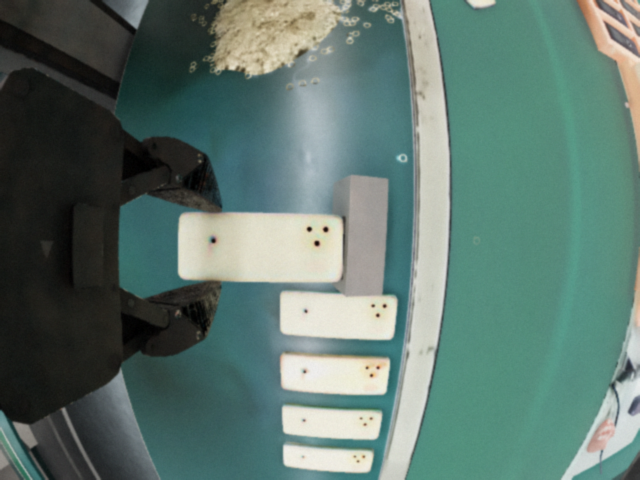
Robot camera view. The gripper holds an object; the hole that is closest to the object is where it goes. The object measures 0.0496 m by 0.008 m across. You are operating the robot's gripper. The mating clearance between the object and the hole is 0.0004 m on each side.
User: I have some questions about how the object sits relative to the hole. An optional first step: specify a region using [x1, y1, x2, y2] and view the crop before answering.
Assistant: [150, 120, 400, 370]
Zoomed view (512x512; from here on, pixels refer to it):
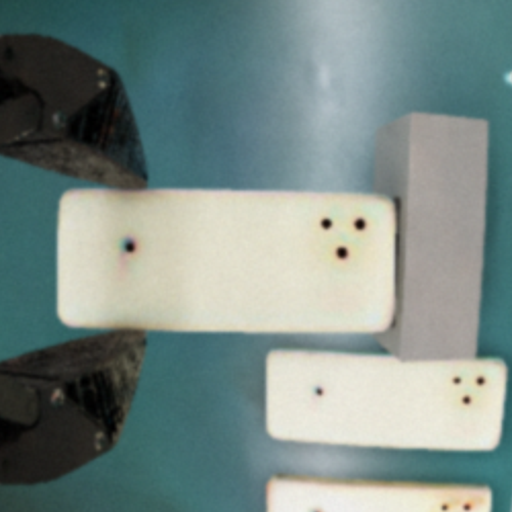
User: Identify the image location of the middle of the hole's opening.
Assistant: (394, 263)
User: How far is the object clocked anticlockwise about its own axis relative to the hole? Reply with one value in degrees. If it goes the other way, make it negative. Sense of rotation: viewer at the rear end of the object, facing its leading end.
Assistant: +5.2
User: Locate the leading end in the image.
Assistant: (393, 263)
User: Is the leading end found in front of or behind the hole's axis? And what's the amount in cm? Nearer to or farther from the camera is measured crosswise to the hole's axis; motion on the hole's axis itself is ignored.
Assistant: Hard to tell from this view: somewhere between 1.0 cm in front and 0.1 cm behind. A closer look or another angle would help.
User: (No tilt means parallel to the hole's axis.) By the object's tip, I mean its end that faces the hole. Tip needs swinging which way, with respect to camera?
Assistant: Away from the camera.
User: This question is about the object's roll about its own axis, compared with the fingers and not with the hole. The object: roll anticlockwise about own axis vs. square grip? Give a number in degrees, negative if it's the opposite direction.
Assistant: -0.2
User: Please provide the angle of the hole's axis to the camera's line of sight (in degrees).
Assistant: 72.3°
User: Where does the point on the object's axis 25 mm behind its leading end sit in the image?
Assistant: (325, 262)
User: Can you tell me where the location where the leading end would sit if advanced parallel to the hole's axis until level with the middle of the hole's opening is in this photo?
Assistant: (400, 263)
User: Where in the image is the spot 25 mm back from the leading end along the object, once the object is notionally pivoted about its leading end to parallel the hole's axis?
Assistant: (326, 262)
